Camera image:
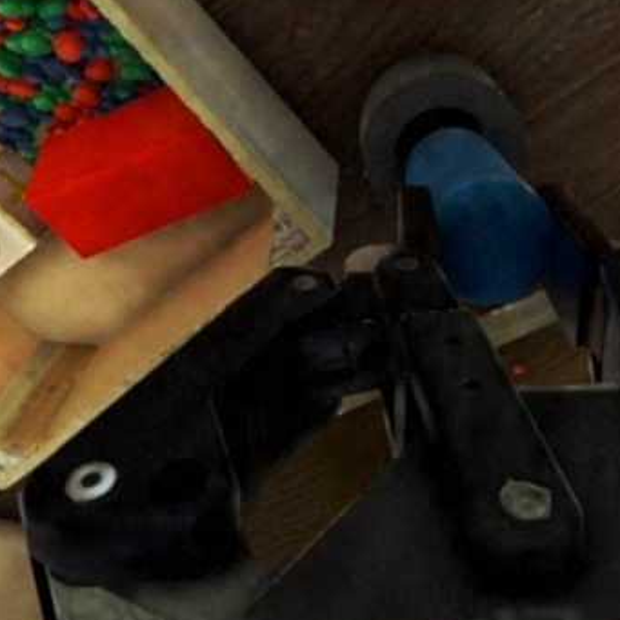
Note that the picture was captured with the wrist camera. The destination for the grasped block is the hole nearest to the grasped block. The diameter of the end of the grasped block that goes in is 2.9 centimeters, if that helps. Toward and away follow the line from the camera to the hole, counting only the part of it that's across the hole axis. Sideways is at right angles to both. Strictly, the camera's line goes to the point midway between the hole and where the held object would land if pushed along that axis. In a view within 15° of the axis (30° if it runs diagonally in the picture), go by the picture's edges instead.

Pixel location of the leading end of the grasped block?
[452, 173]
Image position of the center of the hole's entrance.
[443, 154]
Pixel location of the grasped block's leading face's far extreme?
[467, 216]
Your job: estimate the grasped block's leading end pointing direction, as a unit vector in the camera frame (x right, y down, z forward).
[-0.03, -0.23, 0.97]
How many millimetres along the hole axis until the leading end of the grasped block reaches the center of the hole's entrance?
1.6 mm
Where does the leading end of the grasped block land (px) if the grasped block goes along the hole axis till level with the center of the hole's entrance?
[451, 172]
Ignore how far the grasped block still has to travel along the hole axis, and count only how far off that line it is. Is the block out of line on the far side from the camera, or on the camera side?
On the far side from the camera, 6.1 mm.
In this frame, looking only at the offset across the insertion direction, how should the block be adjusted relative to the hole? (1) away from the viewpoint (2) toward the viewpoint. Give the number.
2
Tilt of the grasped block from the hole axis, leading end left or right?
Left
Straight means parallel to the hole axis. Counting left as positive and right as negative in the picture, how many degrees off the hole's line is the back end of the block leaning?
-3°
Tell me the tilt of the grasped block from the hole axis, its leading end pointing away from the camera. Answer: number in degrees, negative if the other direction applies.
5
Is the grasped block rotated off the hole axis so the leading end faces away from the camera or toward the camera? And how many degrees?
Away, 5 degrees
